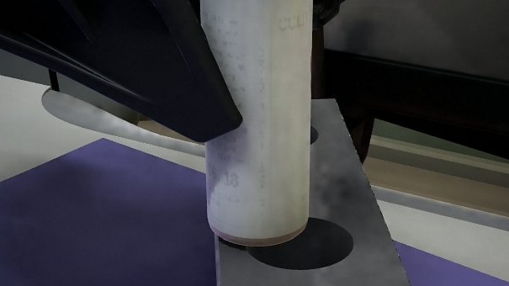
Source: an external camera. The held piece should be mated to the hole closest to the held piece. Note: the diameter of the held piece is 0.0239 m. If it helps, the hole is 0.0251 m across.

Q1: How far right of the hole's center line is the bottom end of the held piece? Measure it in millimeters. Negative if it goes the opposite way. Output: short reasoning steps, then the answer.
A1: Bottom at (258, 225), hole at (299, 241)
Gap along the axis ≈ 0.7 mm
Pushed straight in, it lands at (258, 227)
Its miss has a component of 41.0 px left
Scale that way ≈ 4.27 px/mm
Offset = 41.0 / 4.27 = 9.6 mm
=> -9.6
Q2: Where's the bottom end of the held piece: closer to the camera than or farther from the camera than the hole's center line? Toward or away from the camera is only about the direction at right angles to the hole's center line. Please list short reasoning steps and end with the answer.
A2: Bottom at (258, 225), hole at (299, 241)
Gap along the axis ≈ 0.7 mm
Pushed straight in, it lands at (258, 227)
Its miss has a component of 14.2 px farther from the camera
Scale that way ≈ 2.06 px/mm
Offset = 14.2 / 2.06 = 6.9 mm
=> farther
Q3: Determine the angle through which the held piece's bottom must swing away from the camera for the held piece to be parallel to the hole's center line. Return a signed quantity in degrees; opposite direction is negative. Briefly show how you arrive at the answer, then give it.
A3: If it were straight, the held piece would be seen about 62° from end-on
It's seen about 62° from end-on
Its upper end leans 62 - 62 = 0°
=> 0
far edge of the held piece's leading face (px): (259, 202)
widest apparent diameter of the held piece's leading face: 98 px
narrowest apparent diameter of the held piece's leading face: 46 px
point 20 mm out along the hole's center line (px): (299, 162)
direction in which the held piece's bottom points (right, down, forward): [0.00, 0.90, 0.43]
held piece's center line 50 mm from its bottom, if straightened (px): (255, 18)
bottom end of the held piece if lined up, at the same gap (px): (299, 239)
